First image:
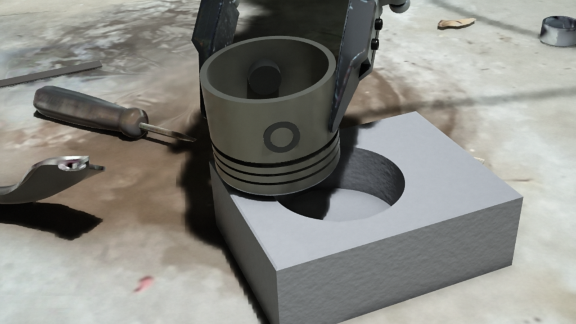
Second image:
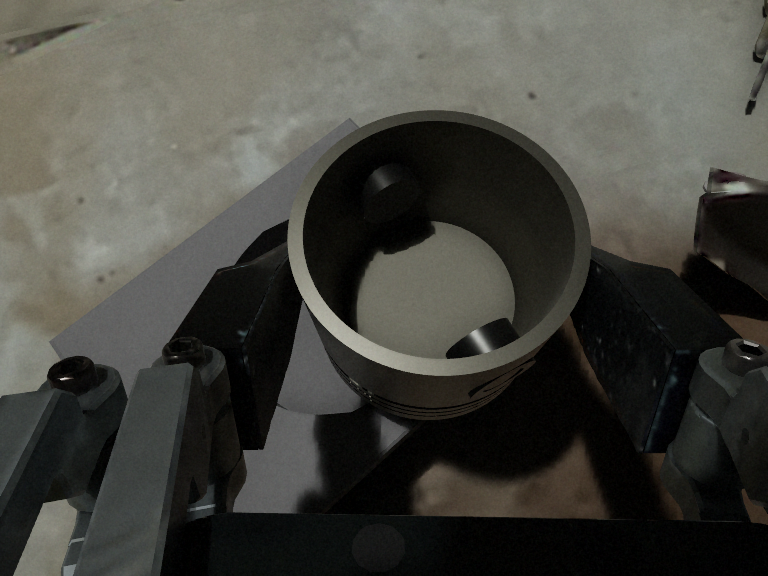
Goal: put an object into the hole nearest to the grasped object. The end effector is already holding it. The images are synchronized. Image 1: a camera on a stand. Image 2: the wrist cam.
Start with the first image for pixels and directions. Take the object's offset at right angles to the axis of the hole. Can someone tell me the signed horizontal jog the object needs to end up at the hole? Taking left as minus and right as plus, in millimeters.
+28 mm
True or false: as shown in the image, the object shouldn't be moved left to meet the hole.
True
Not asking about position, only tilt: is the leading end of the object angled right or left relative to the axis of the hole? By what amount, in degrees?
3° right
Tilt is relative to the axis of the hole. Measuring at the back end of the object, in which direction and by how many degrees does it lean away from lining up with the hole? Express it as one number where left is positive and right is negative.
+3°
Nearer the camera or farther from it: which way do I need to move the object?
Nearer the camera.
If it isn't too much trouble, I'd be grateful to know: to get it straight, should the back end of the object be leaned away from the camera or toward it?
Away
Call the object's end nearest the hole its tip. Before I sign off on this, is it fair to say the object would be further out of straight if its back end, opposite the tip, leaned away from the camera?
No
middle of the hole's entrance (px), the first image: (336, 180)
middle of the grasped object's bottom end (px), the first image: (277, 156)
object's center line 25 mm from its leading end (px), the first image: (272, 113)
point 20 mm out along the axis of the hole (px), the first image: (336, 144)
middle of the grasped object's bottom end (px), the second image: (425, 313)
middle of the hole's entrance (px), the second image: (323, 306)
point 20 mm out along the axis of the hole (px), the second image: (312, 286)
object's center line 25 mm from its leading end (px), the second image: (430, 278)
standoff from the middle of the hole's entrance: 6 mm
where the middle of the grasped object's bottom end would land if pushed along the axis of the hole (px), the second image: (424, 319)
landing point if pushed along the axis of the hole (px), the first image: (278, 166)
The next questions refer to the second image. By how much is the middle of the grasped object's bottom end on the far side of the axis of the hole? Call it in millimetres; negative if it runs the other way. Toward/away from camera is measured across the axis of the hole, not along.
-11
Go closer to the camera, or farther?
Farther.
